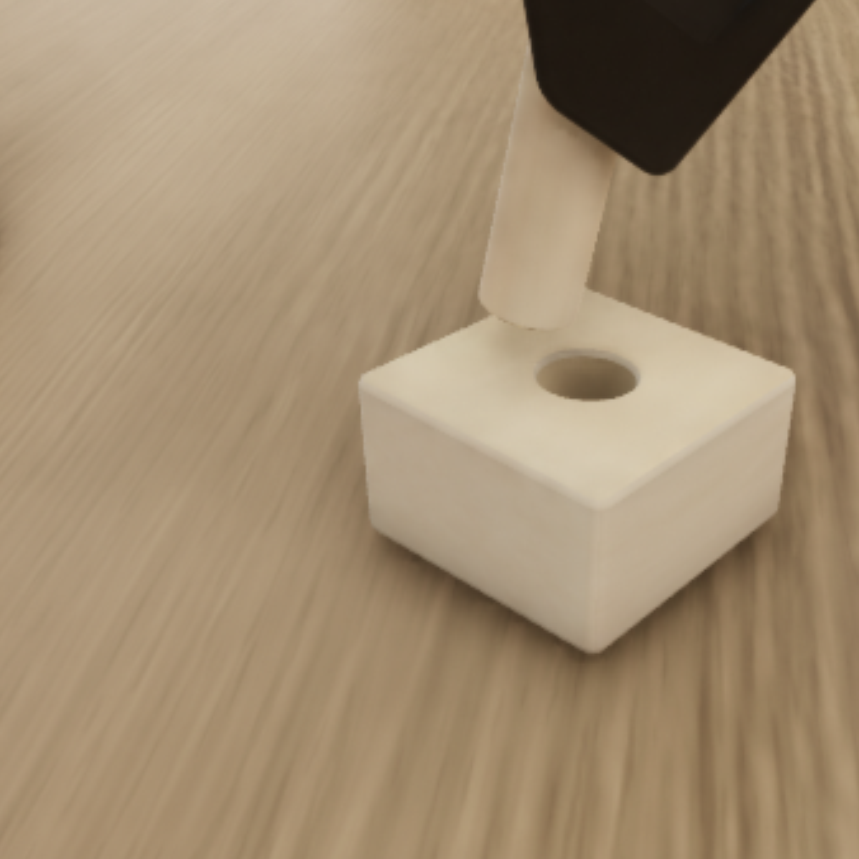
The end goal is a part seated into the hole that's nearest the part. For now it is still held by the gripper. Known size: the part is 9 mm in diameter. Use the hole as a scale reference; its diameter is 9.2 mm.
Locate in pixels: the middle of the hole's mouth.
x=587, y=371
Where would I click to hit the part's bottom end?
x=527, y=308
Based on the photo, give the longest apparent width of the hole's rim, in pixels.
103 px
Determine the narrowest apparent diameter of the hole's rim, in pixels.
50 px
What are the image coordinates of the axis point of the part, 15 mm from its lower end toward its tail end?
x=562, y=151
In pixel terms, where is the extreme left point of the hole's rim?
x=534, y=369
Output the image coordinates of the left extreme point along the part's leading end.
x=477, y=297
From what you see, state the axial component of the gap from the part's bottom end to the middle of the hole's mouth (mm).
5 mm
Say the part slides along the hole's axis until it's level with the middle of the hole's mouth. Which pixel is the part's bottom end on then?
x=527, y=356
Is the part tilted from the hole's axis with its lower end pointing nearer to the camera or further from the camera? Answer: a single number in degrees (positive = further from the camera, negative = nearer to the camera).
-1
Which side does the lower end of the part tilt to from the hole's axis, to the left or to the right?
left
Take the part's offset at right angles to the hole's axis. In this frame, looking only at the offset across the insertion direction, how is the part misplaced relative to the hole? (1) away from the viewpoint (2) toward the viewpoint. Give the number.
1
